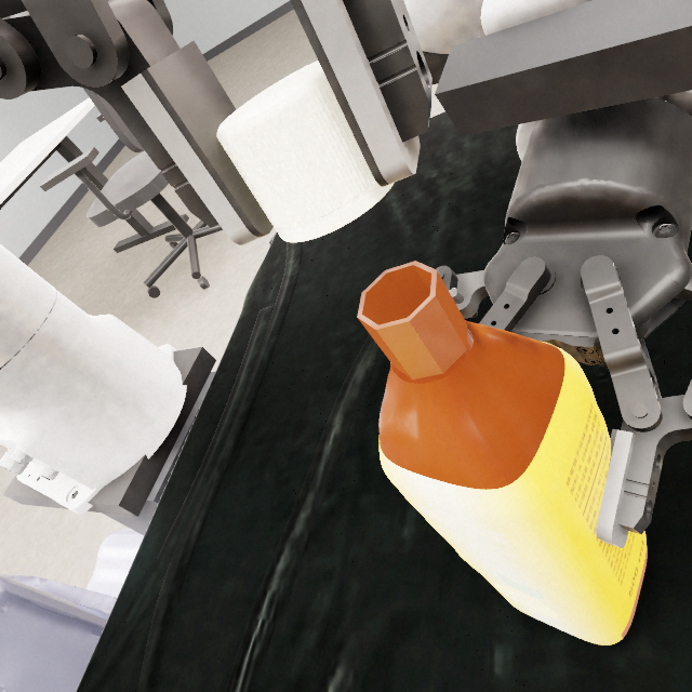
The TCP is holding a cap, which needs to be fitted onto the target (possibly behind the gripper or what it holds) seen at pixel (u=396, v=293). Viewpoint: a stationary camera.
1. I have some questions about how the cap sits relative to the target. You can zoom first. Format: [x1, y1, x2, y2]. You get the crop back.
[130, 0, 550, 420]
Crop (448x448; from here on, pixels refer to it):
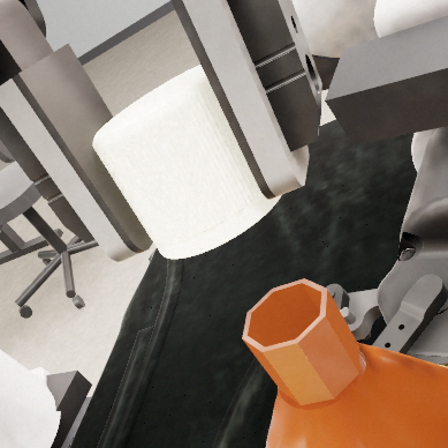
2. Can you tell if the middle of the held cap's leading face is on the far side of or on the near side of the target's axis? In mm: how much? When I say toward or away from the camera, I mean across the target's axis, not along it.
Near side, 0.1 mm
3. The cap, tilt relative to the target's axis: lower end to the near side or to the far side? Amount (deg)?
Near side, 7 deg
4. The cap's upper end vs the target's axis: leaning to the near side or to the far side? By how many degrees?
Far side, 7 deg
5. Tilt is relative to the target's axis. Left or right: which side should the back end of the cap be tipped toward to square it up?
Left
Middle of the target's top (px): [284, 313]
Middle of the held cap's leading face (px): [220, 216]
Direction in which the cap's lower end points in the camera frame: [0.46, 0.71, 0.53]
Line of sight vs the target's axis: 53 deg
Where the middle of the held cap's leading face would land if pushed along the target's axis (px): [283, 314]
